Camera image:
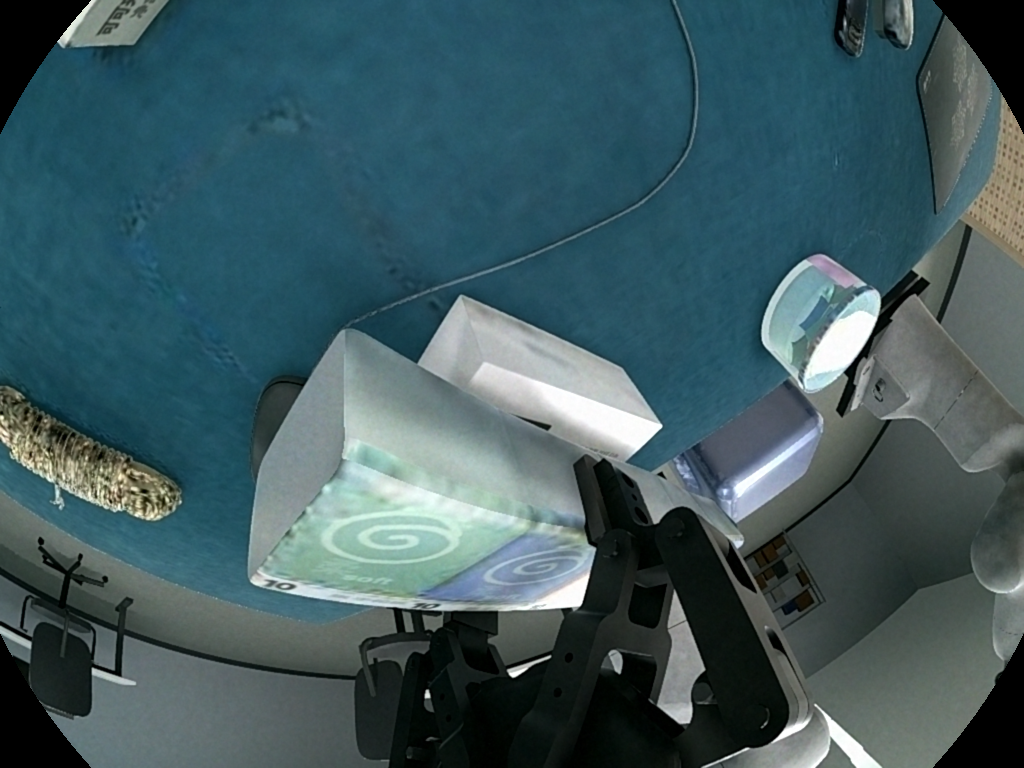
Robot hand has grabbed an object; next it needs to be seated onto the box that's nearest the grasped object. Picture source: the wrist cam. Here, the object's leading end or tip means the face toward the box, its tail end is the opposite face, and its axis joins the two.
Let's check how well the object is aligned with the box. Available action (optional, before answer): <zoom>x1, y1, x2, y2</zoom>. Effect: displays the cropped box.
<zoom>240, 40, 840, 640</zoom>
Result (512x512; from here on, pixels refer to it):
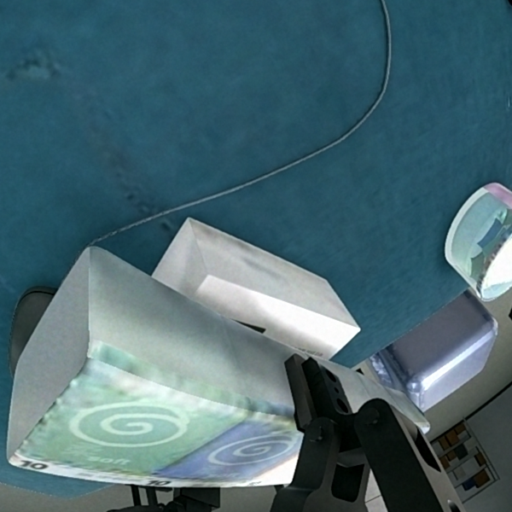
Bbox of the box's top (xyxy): [151, 274, 361, 381]
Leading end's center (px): [283, 391]
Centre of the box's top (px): [270, 342]
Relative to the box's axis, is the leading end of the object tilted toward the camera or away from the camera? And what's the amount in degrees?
0 degrees
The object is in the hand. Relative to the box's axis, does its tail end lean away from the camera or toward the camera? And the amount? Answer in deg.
0 degrees
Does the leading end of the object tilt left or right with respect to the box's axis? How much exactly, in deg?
0 degrees
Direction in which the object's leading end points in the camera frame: [-0.26, -0.66, 0.70]
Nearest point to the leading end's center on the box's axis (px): [286, 378]
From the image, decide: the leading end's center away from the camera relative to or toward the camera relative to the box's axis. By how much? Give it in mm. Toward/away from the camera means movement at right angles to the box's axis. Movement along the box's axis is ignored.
Away, 12.9 mm
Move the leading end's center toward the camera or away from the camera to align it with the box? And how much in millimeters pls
Toward, 12.9 mm
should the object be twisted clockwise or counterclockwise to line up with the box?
counterclockwise
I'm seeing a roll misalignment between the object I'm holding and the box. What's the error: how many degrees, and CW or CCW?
9° CW
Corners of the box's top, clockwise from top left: [208, 274], [361, 329], [305, 381], [151, 356]
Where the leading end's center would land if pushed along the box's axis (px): [268, 356]
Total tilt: 0 degrees
